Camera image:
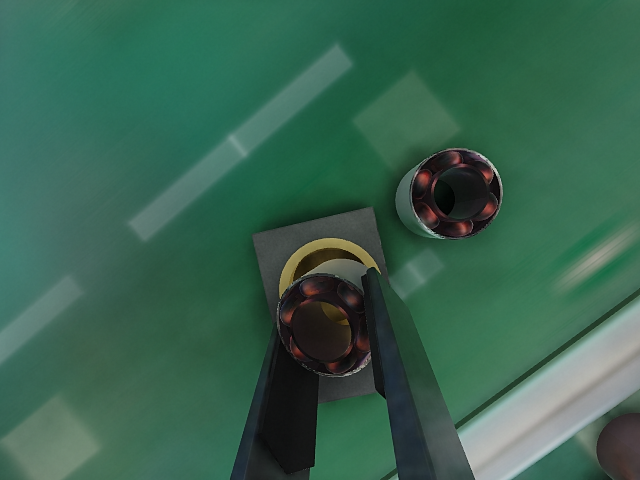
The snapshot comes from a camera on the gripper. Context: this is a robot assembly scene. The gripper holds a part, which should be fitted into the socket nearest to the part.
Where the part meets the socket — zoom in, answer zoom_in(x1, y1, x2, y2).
zoom_in(240, 200, 440, 400)
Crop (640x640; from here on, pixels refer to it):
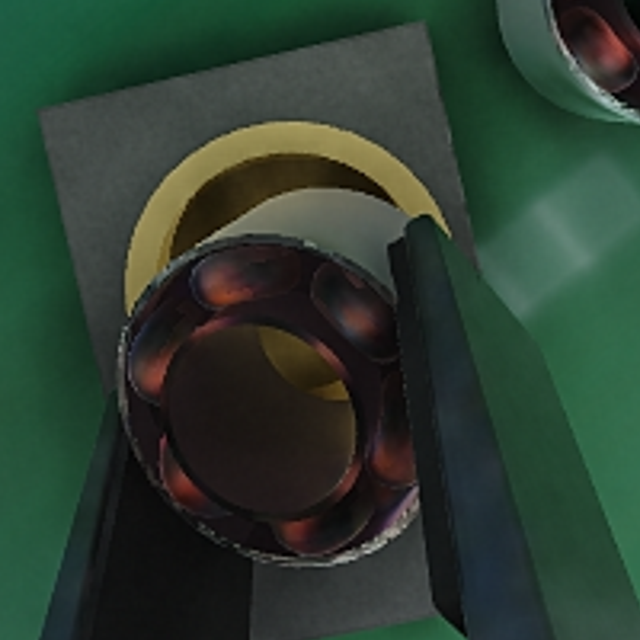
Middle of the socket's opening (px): [290, 288]
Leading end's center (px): [331, 323]
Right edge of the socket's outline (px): [428, 289]
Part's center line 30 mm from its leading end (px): [276, 397]
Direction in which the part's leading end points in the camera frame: [0.32, -0.13, 0.94]
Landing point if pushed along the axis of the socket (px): [330, 312]

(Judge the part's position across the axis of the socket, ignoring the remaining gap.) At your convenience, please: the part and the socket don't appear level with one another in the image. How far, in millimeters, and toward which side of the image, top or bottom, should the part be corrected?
Toward the top, 4.2 mm

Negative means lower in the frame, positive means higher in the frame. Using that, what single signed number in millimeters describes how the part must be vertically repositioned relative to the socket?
+4.2 mm

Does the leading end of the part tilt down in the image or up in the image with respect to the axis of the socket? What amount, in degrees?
Up, 5°

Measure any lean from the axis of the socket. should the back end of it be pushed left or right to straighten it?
right

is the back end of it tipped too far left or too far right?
left
